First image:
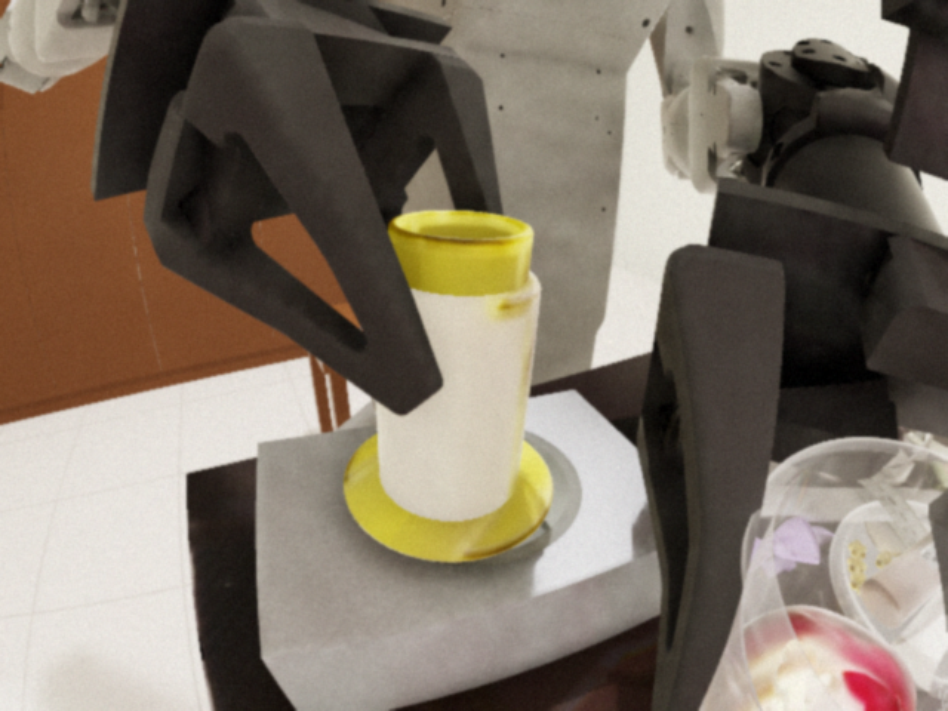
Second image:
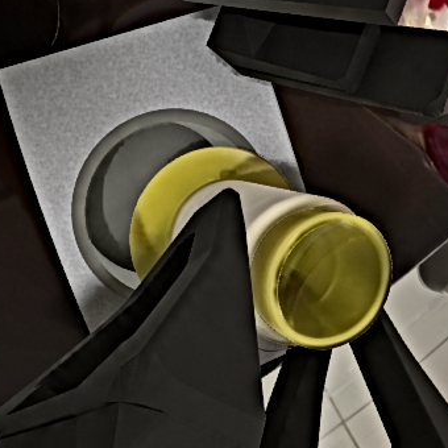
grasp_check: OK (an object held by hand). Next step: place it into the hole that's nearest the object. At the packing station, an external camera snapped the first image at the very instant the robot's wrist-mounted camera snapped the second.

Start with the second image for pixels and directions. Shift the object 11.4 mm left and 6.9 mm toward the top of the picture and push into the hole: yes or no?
No. Swing the object's tail end 3.0° toward the bottom of the picture, pivoting on its leading end. Then make that move, and push it straight in.
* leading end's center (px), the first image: (448, 480)
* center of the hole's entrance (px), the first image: (472, 481)
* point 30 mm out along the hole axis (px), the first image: (474, 397)
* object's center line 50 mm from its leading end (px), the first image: (459, 309)
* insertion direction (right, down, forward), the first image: [-0.02, 0.90, 0.44]
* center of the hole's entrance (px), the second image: (176, 211)
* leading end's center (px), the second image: (219, 236)
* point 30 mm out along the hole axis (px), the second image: (202, 228)
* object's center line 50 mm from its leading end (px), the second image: (292, 264)
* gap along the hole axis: 10.0 mm
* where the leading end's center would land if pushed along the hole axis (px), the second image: (209, 230)
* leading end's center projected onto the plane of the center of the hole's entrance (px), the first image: (448, 506)
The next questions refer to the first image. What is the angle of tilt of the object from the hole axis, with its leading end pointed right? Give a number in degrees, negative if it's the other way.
-3.0
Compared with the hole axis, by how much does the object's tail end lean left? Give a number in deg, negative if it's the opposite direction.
-3.0
